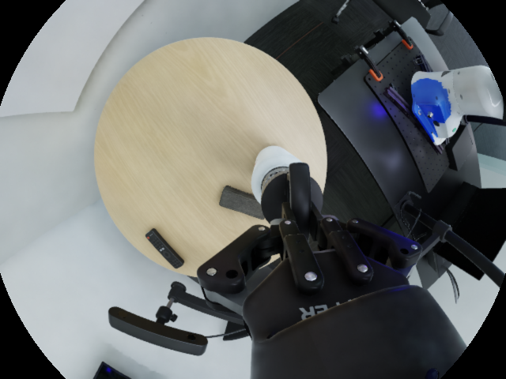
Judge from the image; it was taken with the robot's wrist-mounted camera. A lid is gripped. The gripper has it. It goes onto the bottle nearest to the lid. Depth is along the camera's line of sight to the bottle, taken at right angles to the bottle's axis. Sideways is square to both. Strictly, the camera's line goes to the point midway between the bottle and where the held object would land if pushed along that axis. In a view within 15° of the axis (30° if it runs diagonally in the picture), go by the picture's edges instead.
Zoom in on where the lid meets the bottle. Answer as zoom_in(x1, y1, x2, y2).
zoom_in(220, 160, 340, 280)
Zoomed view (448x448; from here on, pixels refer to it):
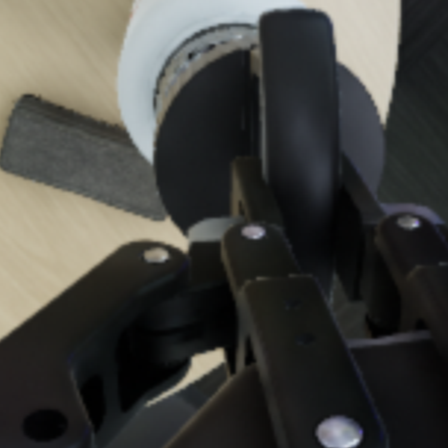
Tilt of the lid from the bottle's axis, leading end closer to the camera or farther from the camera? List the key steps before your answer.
If it were straight, the lid would be seen about 22° from end-on
It's seen about 18° from end-on
Its back end leans 22 - 18 = 4° closer to the camera, so its leading end points farther from the camera
Final answer: Farther
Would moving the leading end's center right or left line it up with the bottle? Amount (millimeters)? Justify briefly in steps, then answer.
Leading end at (262, 141), bottle at (239, 115)
Gap along the axis ≈ 29.8 mm
Pushed straight on, it lands at (250, 113)
Its miss has a component of 11.4 px right
Scale that way ≈ 2.8 px/mm
Offset = 11.4 / 2.8 = 4.1 mm
Final answer: 4.1 mm left
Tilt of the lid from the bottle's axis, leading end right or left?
Left
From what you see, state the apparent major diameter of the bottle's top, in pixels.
160
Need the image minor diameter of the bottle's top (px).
151
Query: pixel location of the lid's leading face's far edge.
(296, 232)
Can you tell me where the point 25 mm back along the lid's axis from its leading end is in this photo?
(275, 166)
